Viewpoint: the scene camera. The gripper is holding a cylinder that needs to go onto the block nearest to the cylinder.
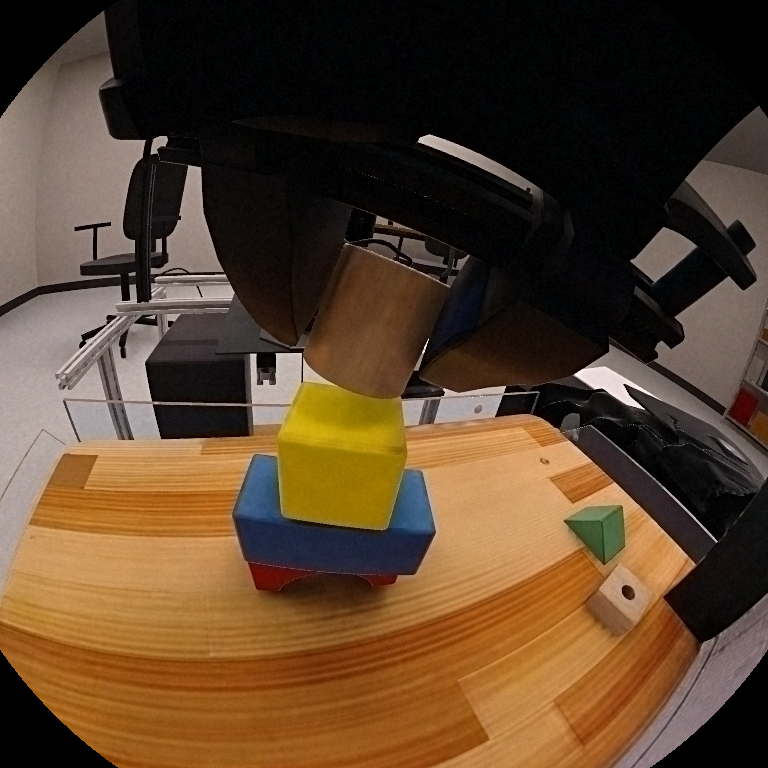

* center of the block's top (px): (347, 411)
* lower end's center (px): (353, 371)
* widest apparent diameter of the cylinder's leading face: 107 px
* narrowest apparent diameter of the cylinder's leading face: 36 px
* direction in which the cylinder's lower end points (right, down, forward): [-0.39, 0.86, 0.33]
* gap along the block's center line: 8.1 mm
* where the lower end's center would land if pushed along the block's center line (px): (350, 397)

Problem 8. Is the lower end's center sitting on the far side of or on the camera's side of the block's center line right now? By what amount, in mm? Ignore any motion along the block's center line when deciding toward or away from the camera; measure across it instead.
far side, 7.0 mm

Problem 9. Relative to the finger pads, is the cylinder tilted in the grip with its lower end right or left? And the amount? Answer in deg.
0 degrees

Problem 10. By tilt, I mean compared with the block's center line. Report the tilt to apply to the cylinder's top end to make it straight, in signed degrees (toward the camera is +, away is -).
+6°

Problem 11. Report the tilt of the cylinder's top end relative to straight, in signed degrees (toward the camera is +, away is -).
-6°

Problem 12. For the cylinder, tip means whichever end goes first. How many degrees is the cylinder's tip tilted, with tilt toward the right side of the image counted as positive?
-14°

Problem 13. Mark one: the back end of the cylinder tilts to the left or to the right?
right
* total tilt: 15 degrees
